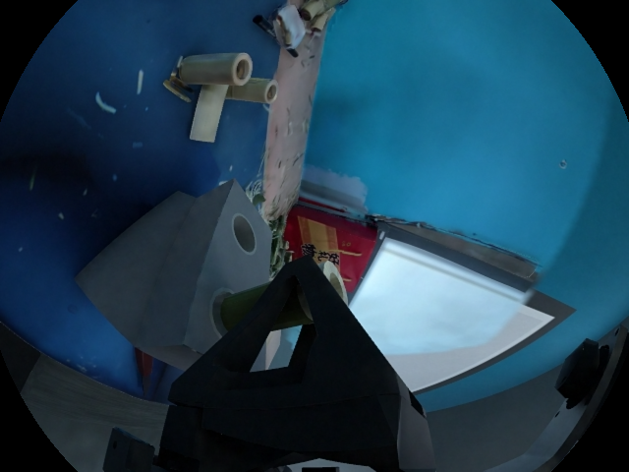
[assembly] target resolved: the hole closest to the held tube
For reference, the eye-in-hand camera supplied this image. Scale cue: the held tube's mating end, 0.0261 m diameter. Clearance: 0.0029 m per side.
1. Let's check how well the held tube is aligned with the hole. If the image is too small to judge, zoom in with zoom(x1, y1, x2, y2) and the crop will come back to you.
zoom(180, 200, 380, 400)
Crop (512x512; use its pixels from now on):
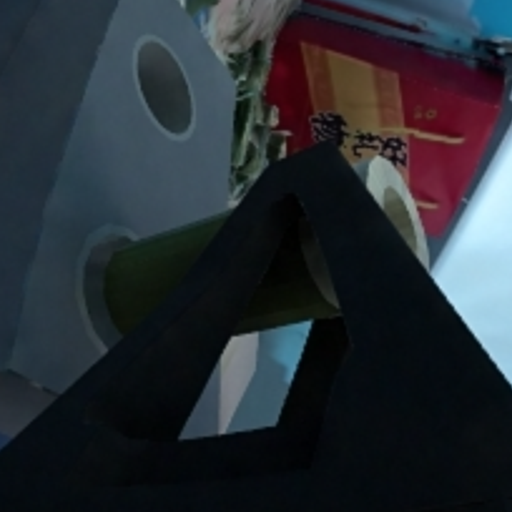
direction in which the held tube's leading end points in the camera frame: [-0.87, 0.36, 0.32]
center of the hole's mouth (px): (128, 298)
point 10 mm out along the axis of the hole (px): (162, 291)
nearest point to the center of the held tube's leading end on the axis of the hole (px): (144, 295)
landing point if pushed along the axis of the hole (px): (128, 300)
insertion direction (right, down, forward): [-0.93, 0.32, 0.20]
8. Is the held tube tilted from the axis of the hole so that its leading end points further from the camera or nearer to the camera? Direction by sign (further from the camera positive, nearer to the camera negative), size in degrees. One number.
7.9
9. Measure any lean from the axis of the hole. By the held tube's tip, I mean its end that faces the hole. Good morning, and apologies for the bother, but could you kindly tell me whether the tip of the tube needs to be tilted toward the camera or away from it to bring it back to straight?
Toward
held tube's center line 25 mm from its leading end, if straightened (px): (237, 275)
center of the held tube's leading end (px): (144, 296)
